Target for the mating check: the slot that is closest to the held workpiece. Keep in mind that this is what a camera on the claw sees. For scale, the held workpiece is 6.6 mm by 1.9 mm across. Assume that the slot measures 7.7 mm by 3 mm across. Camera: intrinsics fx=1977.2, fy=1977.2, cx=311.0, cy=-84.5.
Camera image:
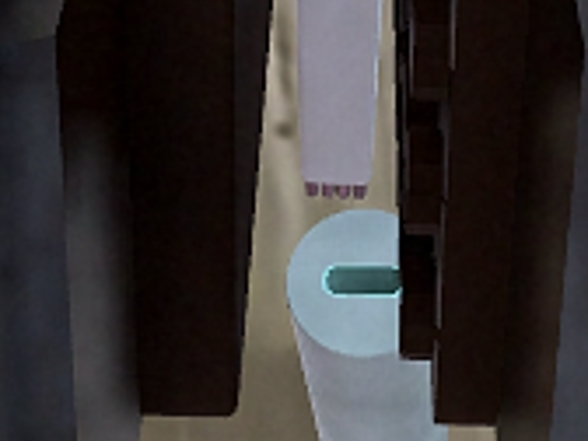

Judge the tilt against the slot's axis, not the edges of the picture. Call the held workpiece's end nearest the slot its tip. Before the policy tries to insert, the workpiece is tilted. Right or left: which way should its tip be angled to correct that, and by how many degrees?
Right, 3.3 degrees
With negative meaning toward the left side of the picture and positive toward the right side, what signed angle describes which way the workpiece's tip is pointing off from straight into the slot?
-3.3°
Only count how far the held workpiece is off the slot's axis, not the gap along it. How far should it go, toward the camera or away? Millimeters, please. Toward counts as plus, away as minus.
+2.5 mm
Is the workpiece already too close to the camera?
No
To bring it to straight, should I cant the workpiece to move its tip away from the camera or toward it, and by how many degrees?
Tip toward the camera, 3.4°
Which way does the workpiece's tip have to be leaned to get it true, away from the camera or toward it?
Toward
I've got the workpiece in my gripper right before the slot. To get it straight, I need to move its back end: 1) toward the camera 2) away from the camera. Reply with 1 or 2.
2
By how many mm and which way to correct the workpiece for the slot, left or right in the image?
1.5 mm right
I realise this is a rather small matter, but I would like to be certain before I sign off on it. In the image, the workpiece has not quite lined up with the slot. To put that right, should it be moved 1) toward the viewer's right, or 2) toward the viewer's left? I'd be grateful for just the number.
1
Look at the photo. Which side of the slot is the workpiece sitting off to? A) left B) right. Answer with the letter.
A
